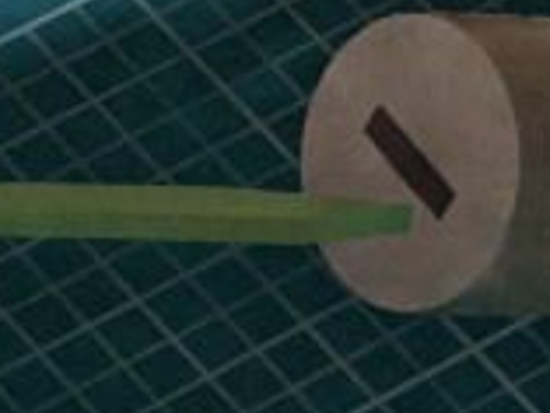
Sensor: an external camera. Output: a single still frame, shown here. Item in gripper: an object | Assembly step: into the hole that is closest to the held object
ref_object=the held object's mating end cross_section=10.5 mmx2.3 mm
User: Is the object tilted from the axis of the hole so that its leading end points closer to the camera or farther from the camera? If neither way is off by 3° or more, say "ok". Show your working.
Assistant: Leading end at (409, 217)
30 mm back along its center line: (95, 214)
If it were straight, that would be at (141, 211)
The difference has a component of 51.0 px farther from the camera
At about 9.27 px/mm, that's 51.0 / 9.27 = 5.5 mm
Its rear end leans asin(5.5 / 30) = 11° that way, so its leading end points closer to the camera
Final answer: Closer
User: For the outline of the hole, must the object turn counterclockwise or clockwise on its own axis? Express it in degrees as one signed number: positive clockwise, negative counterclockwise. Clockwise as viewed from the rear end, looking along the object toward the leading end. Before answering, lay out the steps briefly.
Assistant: Across its leading end, its midline runs from (407, 230) to (411, 204)
Matched to the hole, that would run from (403, 228) to (414, 207)
So it's rolled about 27° counterclockwise
Final answer: 27
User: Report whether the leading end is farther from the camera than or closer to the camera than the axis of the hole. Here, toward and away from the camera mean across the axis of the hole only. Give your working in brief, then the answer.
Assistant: Leading end at (409, 217), hole at (409, 162)
Gap along the axis ≈ 1.8 mm
Pushed straight in, it lands at (425, 218)
Its miss has a component of 17.5 px closer to the camera
Scale that way ≈ 9.24 px/mm
Offset = 17.5 / 9.24 = 1.9 mm
Final answer: Closer
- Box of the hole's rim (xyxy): [361, 102, 457, 222]
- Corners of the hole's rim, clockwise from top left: (379, 102), (457, 194), (438, 222), (361, 130)
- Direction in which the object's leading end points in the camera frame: [0.77, 0.01, 0.63]
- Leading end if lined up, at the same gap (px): (393, 162)
